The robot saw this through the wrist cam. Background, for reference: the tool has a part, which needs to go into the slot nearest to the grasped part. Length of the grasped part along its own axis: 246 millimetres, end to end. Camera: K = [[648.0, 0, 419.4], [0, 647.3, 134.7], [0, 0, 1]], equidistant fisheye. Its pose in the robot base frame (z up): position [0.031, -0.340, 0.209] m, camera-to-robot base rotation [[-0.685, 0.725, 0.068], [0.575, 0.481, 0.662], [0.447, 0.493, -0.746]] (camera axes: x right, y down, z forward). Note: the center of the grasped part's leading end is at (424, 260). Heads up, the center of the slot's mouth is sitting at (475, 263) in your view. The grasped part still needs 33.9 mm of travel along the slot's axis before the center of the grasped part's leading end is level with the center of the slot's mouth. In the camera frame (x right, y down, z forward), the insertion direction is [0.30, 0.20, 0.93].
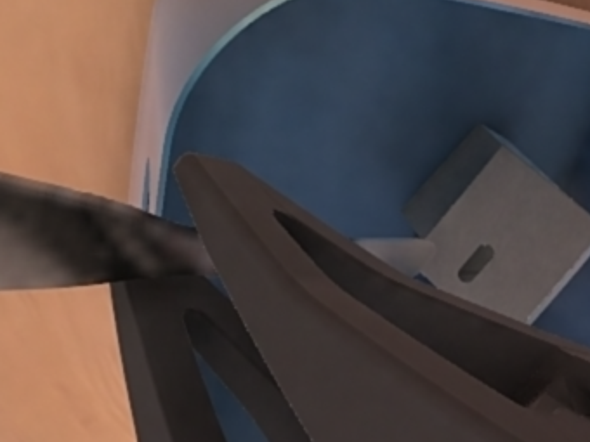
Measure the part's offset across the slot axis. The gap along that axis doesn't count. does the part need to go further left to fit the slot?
no
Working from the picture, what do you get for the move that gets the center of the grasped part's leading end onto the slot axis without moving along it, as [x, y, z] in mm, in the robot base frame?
[-5.4, 2.9, 5.6]
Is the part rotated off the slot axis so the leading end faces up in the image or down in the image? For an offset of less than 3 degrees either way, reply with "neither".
neither
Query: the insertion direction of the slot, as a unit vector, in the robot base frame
[0.00, 0.89, -0.46]
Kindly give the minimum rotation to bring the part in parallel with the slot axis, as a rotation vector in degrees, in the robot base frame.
[0, -1, -1]
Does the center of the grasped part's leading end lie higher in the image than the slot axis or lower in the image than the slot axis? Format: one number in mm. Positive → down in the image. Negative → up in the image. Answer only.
-1
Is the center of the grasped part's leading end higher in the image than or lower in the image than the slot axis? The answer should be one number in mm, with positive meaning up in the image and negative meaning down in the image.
1
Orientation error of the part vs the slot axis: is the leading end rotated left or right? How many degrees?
1 degree right
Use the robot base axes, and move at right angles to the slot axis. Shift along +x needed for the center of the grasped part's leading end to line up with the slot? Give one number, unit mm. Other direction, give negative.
-5
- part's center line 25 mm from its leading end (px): (395, 259)
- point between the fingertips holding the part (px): (169, 205)
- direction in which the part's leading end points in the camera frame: [0.32, 0.19, 0.93]
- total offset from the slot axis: 8 mm
